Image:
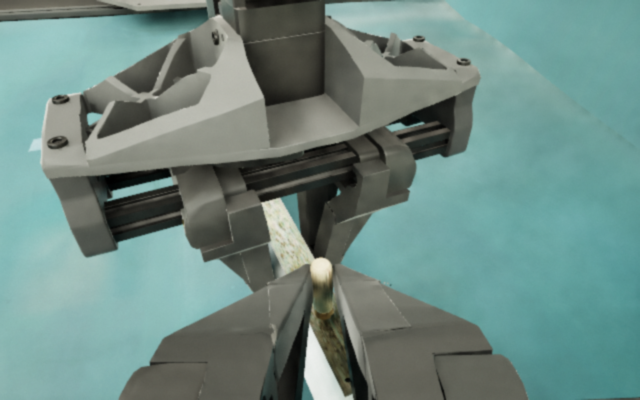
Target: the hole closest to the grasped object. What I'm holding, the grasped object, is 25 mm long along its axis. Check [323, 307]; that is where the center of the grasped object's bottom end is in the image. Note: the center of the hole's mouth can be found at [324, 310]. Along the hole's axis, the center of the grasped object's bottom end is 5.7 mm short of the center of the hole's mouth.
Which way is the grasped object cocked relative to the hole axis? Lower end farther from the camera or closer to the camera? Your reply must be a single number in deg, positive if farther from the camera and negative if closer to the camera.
-4
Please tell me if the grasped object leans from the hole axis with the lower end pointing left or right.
Right
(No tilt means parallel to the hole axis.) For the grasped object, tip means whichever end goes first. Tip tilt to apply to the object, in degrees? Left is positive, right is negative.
+4°
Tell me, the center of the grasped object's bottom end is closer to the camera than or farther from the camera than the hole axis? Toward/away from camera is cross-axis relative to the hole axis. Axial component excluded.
Closer
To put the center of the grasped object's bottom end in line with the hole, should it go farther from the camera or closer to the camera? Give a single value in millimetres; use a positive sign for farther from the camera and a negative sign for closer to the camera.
2.5
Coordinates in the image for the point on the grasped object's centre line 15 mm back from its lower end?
[321, 281]
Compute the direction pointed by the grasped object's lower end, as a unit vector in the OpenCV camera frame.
[0.05, 0.80, 0.60]
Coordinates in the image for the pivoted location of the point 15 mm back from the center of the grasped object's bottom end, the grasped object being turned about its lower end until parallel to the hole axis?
[324, 283]
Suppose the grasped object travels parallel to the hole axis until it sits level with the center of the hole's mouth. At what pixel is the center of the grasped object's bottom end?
[323, 316]
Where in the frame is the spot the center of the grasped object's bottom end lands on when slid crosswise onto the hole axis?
[324, 302]
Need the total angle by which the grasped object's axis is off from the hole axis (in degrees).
6
